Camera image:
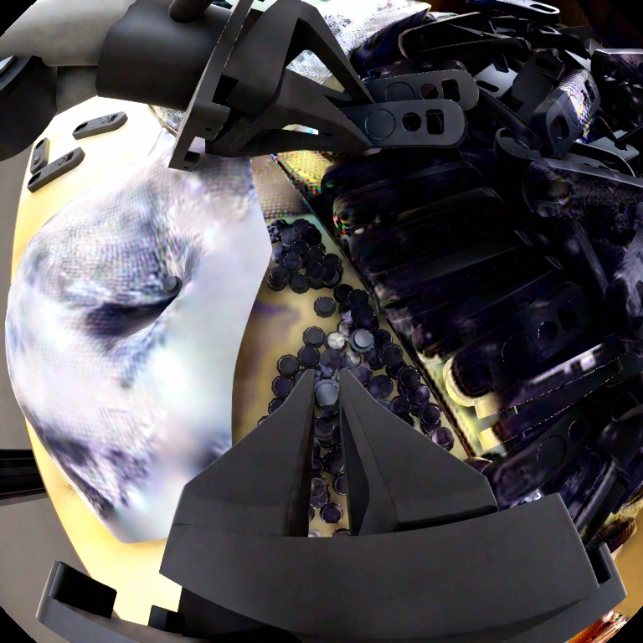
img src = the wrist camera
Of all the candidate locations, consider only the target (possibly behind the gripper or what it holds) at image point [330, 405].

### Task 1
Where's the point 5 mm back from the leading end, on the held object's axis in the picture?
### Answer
(326, 394)

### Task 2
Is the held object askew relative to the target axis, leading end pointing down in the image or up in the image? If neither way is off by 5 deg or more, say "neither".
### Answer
neither

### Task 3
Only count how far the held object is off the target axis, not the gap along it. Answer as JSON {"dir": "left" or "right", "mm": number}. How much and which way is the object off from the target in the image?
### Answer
{"dir": "left", "mm": 3.3}

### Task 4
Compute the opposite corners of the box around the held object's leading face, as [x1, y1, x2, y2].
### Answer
[310, 379, 342, 410]

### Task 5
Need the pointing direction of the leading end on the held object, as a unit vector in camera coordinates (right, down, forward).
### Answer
[-0.02, 0.32, 0.95]

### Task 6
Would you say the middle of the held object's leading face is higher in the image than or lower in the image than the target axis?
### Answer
higher

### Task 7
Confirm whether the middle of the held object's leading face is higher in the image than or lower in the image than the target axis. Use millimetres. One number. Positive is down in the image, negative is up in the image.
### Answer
-3.8

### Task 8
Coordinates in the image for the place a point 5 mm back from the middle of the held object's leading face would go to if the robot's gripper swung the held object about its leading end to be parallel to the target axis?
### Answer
(327, 394)

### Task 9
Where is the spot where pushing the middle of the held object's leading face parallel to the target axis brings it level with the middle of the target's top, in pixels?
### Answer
(324, 398)

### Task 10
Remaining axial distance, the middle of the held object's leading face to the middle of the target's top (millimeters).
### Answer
Unclear from nearly end-on: about 22 to 38 mm. A look from the side would help.
